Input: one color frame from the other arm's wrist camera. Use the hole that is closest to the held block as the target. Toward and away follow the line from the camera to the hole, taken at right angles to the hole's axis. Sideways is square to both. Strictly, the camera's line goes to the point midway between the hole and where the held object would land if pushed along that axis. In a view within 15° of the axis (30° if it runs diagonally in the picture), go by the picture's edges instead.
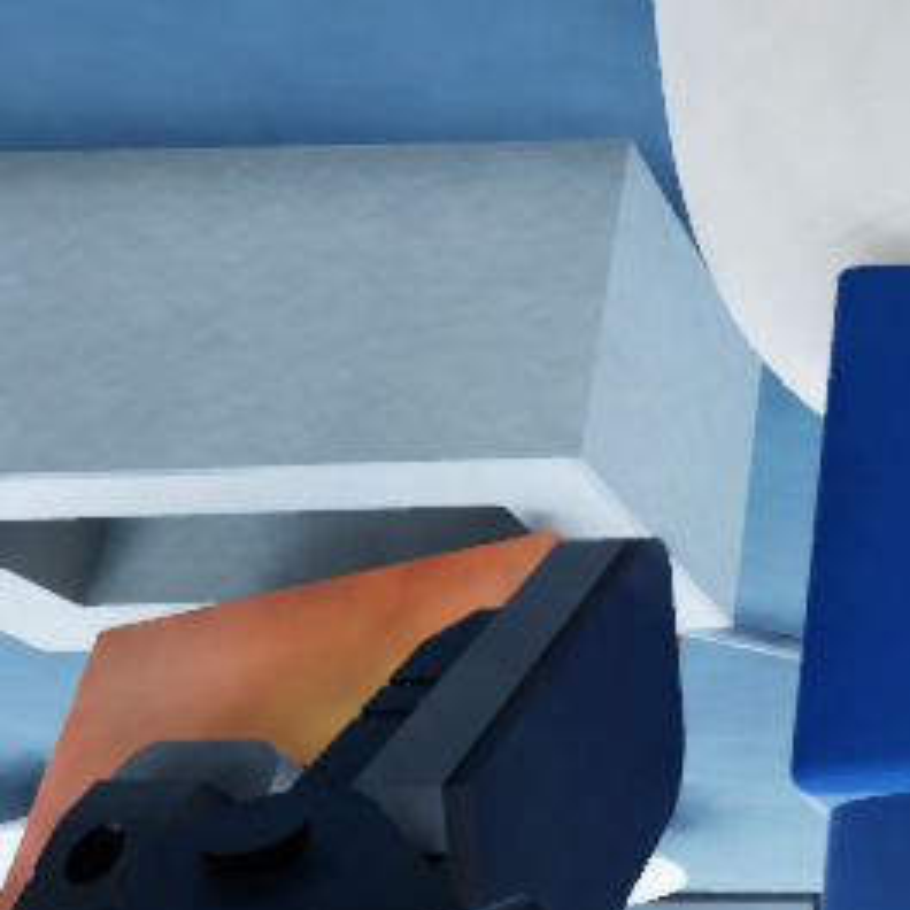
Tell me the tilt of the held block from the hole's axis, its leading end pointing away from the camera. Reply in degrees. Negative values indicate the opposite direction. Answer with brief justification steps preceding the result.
If it were straight, the held block would be seen about 76° from end-on
It's seen about 64° from end-on
Its tail end leans 76 - 64 = 12° closer to the camera, so its leading end points farther from the camera
So: +12

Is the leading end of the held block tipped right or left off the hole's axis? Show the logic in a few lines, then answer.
Leading end at (399, 636)
10 mm back along its center line: (379, 710)
If it were straight, that would be at (383, 716)
The difference has a component of 5.0 px left
At about 8.91 px/mm, that's 5.0 / 8.91 = 0.6 mm
Its tail end leans asin(0.6 / 10) = 3° that way, so its leading end points right
So: right

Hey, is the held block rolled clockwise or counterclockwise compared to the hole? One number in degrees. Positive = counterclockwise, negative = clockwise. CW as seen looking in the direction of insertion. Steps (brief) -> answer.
Across its leading end, its midline runs from (181, 682) to (624, 587)
Matched to the hole, that would run from (144, 654) to (649, 618)
So it's rolled about 15° counterclockwise
So: +15

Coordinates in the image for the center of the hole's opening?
(279, 558)

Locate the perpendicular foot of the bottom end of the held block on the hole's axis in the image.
(263, 623)

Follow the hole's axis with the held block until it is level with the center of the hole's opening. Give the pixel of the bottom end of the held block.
(411, 572)

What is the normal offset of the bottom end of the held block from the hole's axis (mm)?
15.3 mm
